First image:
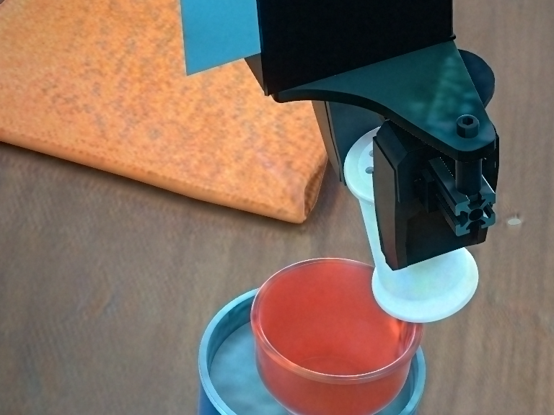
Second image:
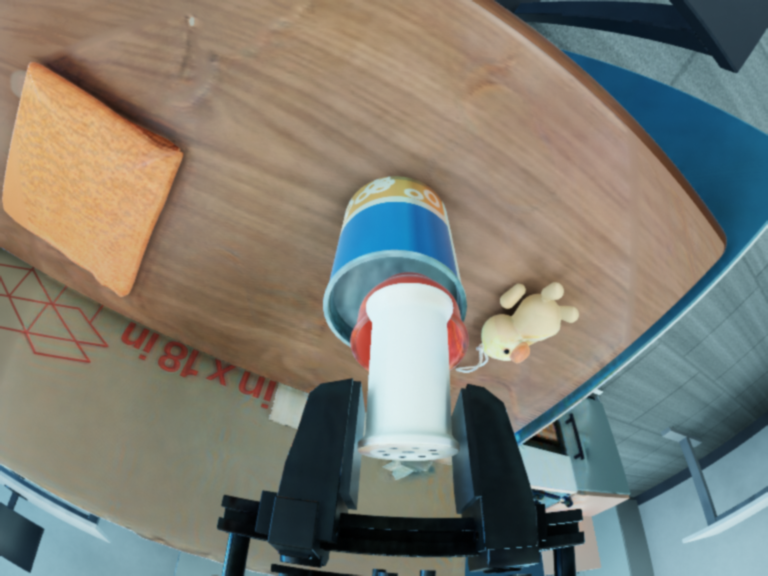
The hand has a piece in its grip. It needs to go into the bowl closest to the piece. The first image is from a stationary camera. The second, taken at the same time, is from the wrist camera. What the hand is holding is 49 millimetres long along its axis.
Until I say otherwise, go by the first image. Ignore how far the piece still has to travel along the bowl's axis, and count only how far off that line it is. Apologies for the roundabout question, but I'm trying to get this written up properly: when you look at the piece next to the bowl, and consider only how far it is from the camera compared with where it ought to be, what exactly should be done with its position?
Move it closer to the camera
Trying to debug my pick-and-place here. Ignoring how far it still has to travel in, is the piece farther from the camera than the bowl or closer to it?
Farther
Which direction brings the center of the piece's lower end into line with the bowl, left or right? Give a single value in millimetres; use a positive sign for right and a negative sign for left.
-22
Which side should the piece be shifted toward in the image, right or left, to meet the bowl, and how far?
Left, 22 mm
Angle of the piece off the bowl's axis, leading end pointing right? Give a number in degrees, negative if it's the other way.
14.1
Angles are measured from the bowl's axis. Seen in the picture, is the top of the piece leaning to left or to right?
left
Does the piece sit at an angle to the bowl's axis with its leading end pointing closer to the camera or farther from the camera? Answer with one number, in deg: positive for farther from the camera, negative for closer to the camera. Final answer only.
7.6
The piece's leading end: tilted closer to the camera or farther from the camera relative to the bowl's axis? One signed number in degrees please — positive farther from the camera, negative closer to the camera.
7.6
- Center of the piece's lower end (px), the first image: (425, 281)
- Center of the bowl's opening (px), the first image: (337, 316)
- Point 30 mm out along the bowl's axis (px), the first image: (348, 237)
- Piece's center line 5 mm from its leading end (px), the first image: (422, 269)
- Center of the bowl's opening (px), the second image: (409, 347)
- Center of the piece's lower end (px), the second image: (409, 307)
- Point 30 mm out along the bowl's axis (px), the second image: (410, 412)
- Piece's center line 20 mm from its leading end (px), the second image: (409, 361)
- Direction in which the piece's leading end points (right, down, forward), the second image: [0.04, -0.82, 0.56]
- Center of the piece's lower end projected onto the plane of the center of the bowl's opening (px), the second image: (409, 297)
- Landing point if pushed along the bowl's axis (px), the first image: (423, 293)
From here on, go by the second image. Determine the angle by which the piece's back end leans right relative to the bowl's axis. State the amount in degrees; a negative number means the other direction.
-1.4
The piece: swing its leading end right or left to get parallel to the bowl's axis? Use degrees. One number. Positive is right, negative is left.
-1.4
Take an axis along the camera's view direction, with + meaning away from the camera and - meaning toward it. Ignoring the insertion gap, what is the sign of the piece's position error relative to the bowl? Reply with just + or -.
-
